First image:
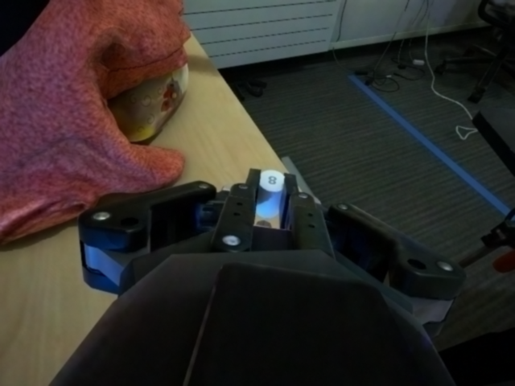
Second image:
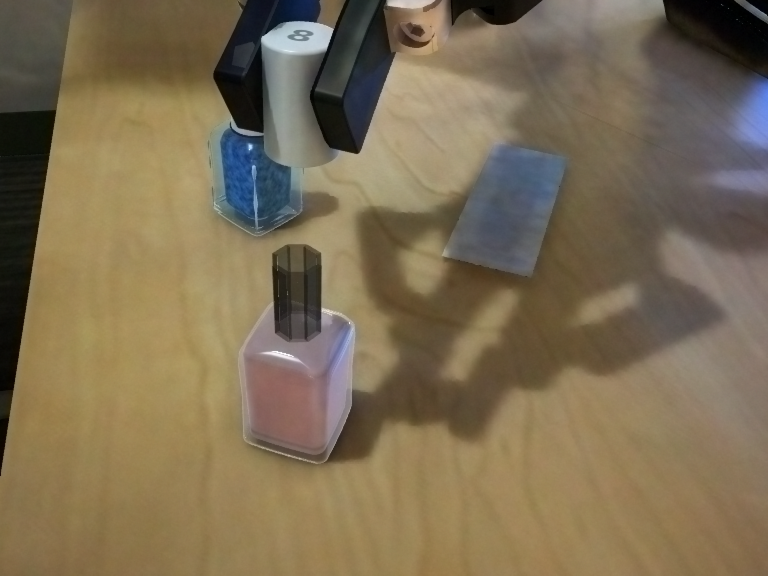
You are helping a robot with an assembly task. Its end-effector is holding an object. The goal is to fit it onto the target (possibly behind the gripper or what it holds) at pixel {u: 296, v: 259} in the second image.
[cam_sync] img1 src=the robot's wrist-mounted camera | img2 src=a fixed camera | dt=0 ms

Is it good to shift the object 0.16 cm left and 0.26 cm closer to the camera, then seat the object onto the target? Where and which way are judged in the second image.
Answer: Yes. It's already straight, so go ahead.
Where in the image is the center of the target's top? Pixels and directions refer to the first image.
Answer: (263, 227)
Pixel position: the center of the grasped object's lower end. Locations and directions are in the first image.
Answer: (266, 206)
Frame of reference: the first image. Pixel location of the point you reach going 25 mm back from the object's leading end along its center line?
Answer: (271, 183)
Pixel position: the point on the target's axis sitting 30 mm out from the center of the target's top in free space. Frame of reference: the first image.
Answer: (267, 204)
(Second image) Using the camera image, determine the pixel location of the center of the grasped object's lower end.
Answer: (302, 148)
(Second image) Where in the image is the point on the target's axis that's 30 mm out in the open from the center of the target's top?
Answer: (295, 158)
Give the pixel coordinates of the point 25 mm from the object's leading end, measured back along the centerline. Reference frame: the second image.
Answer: (301, 46)
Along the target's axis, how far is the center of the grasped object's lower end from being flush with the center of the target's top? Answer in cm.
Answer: 3.11 cm
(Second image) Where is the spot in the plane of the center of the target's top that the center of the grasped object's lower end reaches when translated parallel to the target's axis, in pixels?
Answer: (302, 252)
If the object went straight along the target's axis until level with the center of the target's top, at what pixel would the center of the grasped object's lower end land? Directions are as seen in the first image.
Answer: (262, 230)
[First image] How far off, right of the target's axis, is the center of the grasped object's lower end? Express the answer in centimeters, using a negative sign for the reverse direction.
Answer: -0.02
